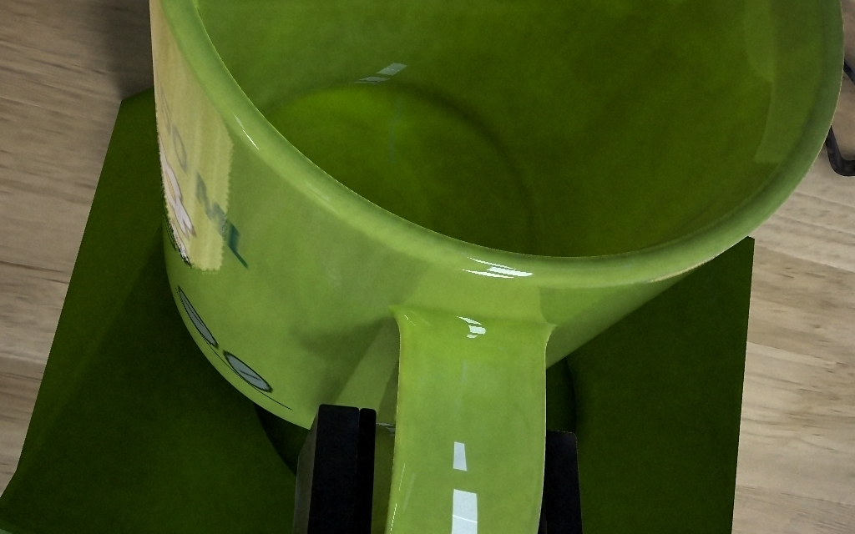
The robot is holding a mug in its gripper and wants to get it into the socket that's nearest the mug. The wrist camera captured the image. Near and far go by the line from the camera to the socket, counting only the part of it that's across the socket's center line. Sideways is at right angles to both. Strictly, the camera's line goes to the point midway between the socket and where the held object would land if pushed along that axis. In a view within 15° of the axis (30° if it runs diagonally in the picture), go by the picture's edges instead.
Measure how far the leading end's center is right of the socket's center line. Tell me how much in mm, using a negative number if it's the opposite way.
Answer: -24
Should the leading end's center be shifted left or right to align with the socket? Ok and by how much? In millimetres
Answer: Right, 24 mm
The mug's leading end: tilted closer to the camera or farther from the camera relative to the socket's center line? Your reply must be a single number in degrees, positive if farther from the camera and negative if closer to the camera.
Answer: 11.4
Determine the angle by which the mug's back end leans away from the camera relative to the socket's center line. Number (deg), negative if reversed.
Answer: -11.4
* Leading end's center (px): [371, 240]
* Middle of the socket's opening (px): [428, 361]
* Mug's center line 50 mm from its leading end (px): [431, 124]
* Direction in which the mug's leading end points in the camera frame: [-0.25, 0.35, 0.91]
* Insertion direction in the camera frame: [-0.29, 0.52, 0.81]
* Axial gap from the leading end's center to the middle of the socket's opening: 32 mm
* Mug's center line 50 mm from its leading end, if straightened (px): [446, 78]
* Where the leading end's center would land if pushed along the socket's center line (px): [338, 314]
